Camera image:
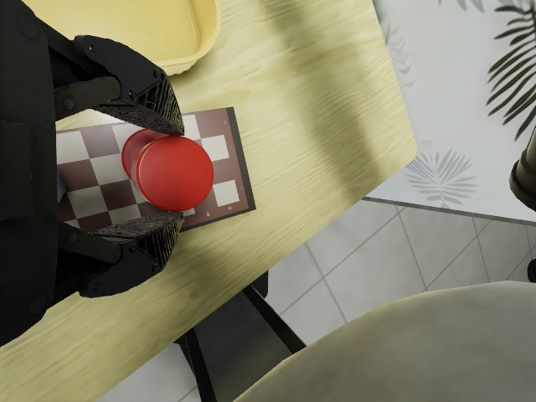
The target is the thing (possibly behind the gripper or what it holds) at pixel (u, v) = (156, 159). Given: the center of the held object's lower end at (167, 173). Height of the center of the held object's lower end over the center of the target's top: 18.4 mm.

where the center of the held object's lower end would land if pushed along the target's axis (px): (165, 173)
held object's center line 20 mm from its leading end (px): (172, 173)
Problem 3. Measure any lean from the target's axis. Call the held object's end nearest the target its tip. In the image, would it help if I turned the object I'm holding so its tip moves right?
Yes
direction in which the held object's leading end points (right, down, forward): [-0.54, -0.10, 0.84]
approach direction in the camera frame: [-0.42, -0.12, 0.90]
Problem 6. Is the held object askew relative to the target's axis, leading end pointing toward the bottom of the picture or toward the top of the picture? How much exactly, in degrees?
0°
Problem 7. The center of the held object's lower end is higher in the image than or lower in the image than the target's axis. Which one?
lower
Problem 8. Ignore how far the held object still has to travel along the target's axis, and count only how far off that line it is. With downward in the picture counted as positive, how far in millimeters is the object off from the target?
+12.1 mm
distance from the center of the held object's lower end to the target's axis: 13.9 mm
